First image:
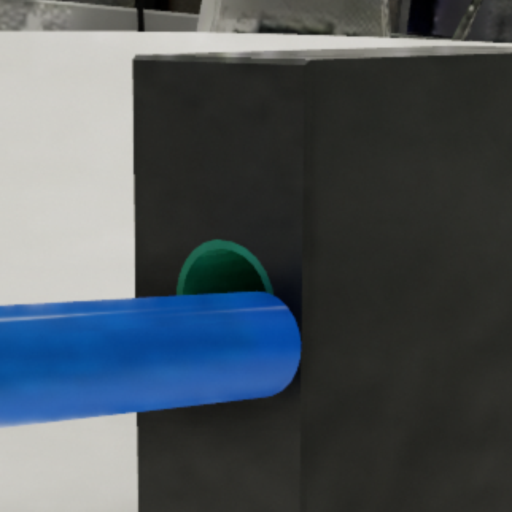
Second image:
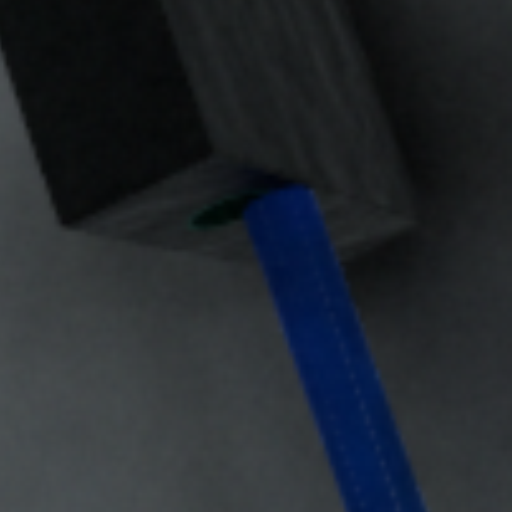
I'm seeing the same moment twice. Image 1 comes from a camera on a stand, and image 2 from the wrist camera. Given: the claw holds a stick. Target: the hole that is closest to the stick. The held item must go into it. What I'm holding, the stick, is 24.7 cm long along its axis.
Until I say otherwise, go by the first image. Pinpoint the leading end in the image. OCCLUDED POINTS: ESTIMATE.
x=259, y=344
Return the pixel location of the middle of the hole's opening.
x=224, y=305
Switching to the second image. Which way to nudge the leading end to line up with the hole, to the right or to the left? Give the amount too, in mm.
5 mm left
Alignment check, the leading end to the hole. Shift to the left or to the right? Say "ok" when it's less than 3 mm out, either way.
Left
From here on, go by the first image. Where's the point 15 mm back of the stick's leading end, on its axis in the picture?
x=120, y=357
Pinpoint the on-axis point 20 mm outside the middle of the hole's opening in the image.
x=27, y=338
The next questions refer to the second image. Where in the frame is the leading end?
x=278, y=204
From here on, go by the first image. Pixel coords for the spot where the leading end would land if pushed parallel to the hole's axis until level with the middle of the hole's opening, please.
x=267, y=343
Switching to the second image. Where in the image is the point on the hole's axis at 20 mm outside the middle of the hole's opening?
x=293, y=384
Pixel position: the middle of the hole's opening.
x=231, y=210
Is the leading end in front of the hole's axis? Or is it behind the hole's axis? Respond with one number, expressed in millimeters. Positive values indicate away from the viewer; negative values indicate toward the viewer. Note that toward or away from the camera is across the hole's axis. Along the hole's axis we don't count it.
1
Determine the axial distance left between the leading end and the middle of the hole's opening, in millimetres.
1
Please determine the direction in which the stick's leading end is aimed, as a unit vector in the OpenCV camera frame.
[-0.35, -0.92, 0.19]
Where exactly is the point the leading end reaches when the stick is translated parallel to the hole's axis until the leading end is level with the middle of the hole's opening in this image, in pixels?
x=275, y=197
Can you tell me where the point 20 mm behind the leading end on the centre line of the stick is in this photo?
x=339, y=374
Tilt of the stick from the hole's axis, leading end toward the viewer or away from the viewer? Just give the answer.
Away
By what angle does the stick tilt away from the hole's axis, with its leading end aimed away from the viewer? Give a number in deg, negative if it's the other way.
4.7
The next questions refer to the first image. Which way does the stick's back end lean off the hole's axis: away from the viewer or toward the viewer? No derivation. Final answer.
Toward
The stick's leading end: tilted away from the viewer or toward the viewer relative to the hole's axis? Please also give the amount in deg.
2.9° away
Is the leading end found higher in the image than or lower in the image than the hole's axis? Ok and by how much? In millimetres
3 mm lower
